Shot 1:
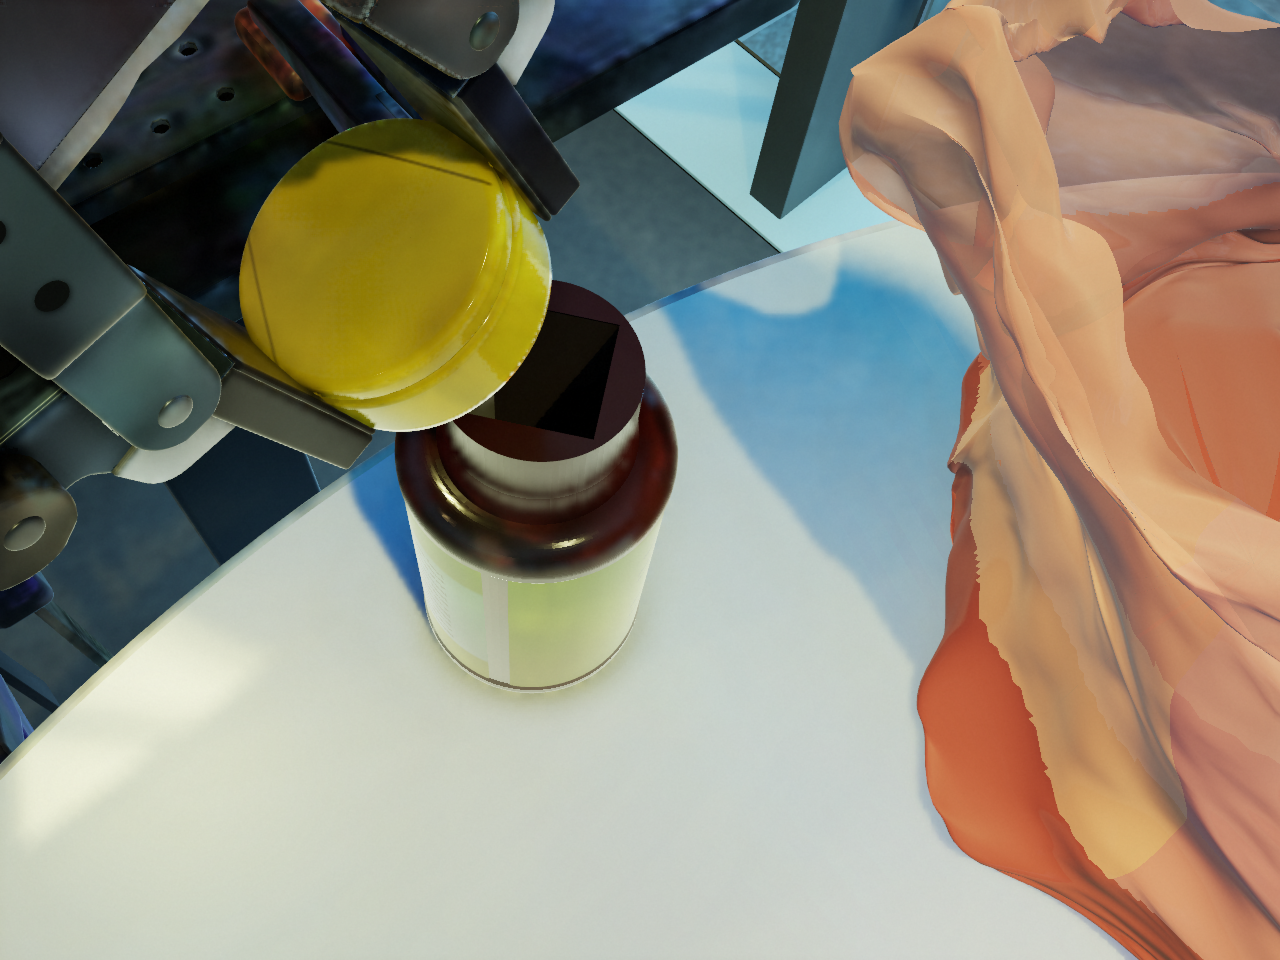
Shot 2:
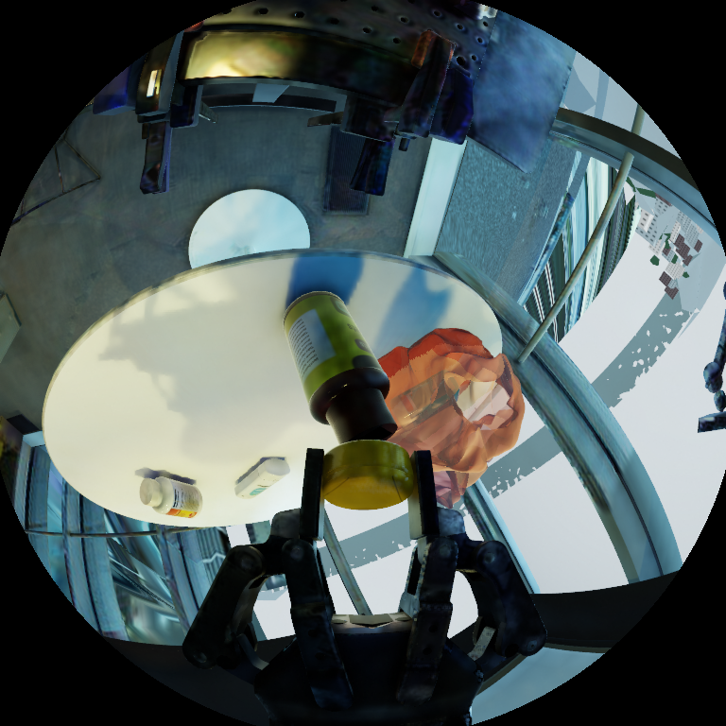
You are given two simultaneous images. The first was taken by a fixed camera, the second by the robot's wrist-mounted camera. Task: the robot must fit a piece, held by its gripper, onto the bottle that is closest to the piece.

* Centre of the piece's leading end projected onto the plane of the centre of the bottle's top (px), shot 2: (353, 436)
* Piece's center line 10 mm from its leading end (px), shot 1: (386, 268)

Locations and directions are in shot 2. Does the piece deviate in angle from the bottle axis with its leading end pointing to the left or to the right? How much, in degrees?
18° right
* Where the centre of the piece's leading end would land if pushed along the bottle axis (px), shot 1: (429, 354)

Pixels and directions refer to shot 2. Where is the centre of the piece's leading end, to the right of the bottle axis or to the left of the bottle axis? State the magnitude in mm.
6.8 mm left

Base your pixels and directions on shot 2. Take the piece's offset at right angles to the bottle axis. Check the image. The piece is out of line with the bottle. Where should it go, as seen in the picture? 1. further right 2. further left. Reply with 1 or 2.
1
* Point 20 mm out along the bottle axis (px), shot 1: (543, 294)
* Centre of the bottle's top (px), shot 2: (370, 439)

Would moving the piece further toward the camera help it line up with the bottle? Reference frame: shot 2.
No

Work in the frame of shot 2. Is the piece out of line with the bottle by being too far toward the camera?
Yes

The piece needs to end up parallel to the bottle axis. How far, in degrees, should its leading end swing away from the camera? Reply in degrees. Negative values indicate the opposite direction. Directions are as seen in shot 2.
-18
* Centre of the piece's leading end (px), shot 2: (366, 464)
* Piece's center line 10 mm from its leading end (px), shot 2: (367, 483)
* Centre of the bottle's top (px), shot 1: (541, 367)
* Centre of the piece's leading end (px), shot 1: (422, 298)

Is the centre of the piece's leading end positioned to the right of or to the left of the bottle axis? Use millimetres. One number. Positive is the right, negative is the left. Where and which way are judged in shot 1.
-17.0
